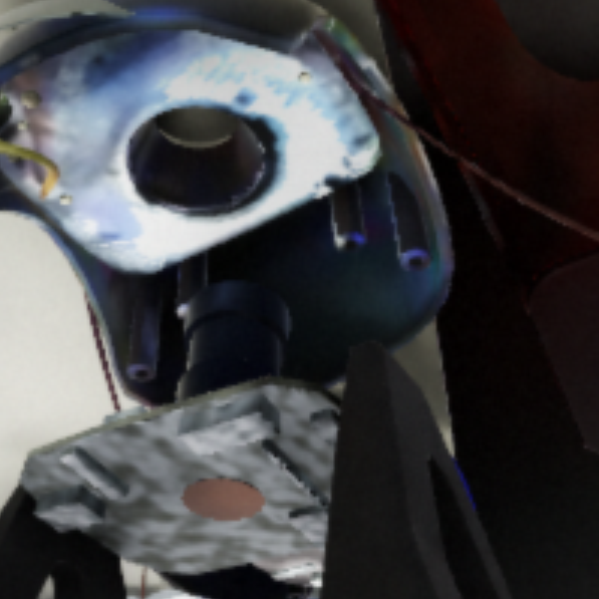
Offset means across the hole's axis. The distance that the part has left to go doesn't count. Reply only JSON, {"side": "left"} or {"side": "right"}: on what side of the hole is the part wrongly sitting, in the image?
{"side": "right"}
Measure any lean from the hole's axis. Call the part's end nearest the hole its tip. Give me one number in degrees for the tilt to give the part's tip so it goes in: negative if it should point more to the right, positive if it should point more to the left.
+3°
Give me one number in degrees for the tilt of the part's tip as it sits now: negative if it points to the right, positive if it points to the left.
-3°
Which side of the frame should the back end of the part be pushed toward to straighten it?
Right
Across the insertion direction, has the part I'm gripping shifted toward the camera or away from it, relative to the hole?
It has shifted away from the camera.
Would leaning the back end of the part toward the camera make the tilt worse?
Yes
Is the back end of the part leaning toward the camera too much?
Yes
